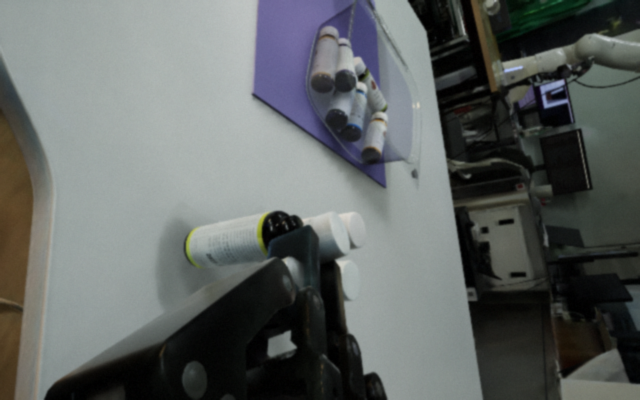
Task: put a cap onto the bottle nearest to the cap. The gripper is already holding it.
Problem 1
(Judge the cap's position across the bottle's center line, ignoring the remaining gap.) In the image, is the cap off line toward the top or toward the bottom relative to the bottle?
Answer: Toward the bottom
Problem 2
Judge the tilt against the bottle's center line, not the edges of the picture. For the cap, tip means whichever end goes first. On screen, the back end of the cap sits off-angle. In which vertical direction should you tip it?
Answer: Down
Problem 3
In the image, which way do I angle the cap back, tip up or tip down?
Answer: Tip up
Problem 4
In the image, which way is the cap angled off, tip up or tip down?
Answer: Tip down
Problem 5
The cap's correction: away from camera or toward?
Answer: Toward the camera.
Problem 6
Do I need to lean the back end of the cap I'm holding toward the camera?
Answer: Yes.
